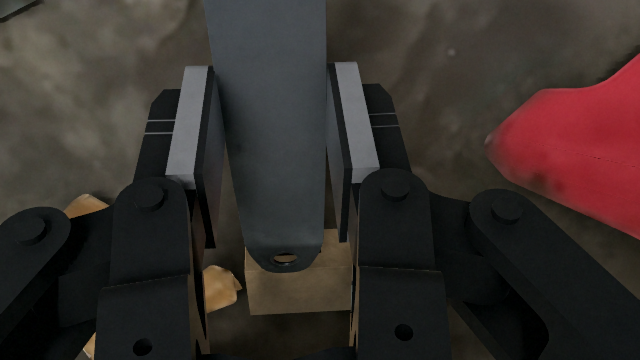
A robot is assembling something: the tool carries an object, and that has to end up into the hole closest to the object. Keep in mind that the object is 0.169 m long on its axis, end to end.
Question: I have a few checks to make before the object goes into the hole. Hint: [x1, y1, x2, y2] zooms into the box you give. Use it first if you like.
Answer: [150, 40, 450, 340]
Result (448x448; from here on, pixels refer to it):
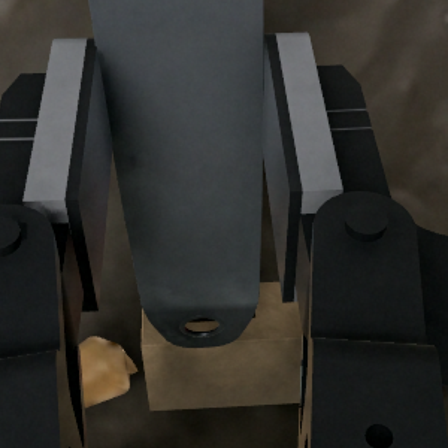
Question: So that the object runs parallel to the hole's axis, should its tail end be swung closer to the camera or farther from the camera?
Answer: farther
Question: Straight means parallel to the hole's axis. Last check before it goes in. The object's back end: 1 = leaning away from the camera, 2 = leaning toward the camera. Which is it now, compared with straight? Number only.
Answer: 2
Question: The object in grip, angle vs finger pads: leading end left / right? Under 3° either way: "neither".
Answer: neither
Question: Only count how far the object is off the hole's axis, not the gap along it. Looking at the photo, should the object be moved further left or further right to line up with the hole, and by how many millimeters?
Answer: Further right, 2 mm
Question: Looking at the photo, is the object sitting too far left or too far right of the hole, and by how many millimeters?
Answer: Too far left, 2 mm
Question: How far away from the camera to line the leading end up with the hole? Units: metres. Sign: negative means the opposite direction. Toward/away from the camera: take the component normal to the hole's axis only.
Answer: 0.012
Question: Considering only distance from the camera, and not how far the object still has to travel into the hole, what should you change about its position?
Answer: Move it farther from the camera
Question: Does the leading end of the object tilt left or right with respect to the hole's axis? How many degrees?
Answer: right, 0.7°
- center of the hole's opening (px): (211, 318)
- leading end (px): (203, 346)
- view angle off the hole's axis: 37.3°
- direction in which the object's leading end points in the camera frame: [-0.01, 0.59, 0.81]
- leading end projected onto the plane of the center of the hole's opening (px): (204, 359)
